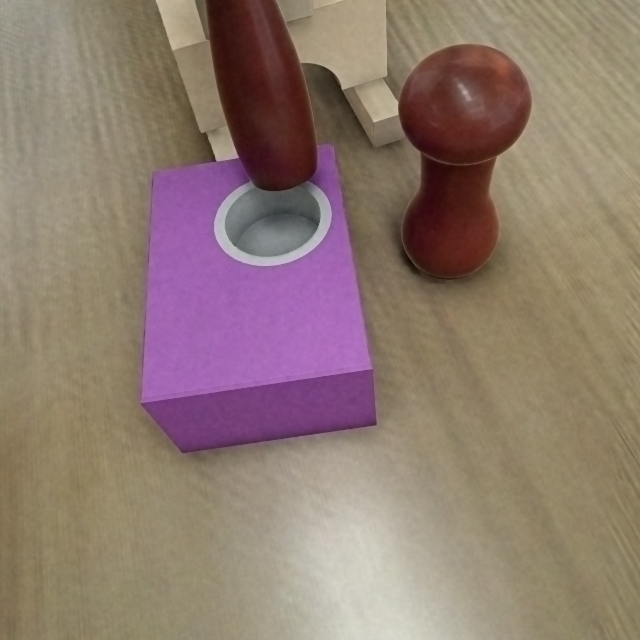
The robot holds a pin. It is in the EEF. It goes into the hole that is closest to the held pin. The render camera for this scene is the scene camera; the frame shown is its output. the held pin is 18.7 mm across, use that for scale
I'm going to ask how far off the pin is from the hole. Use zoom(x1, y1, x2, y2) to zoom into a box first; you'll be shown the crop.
zoom(130, 0, 480, 350)
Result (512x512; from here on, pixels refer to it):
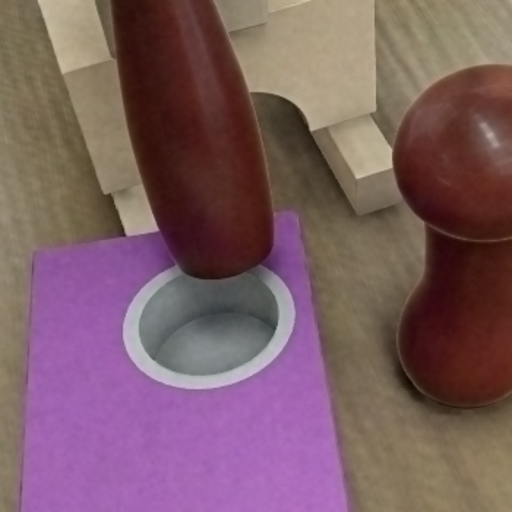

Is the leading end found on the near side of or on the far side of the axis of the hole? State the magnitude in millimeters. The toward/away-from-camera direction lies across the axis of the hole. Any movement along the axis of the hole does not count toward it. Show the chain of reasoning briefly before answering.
Leading end at (225, 251), hole at (208, 319)
Gap along the axis ≈ 4.4 mm
Pushed straight in, it lands at (229, 270)
Its miss has a component of 42.6 px to the far side
Scale that way ≈ 4.49 px/mm
Offset = 42.6 / 4.49 = 9.5 mm
Final answer: 9.5 mm to the far side

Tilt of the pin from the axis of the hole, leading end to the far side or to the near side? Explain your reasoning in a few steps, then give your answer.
If it were straight, the pin would be seen about 47° from end-on
It's seen about 58° from end-on
Its tail end leans 58 - 47 = 11° to the far side, so its leading end points to the near side
Final answer: near side

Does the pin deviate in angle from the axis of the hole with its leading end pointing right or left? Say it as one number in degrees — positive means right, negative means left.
+2

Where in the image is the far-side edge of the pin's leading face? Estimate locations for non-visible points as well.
(218, 225)

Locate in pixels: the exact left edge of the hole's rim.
(138, 335)

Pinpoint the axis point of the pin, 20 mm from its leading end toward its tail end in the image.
(195, 135)

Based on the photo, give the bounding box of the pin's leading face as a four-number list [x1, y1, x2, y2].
[174, 222, 276, 282]

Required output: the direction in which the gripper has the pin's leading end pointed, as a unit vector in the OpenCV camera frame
[0.18, 0.67, 0.72]
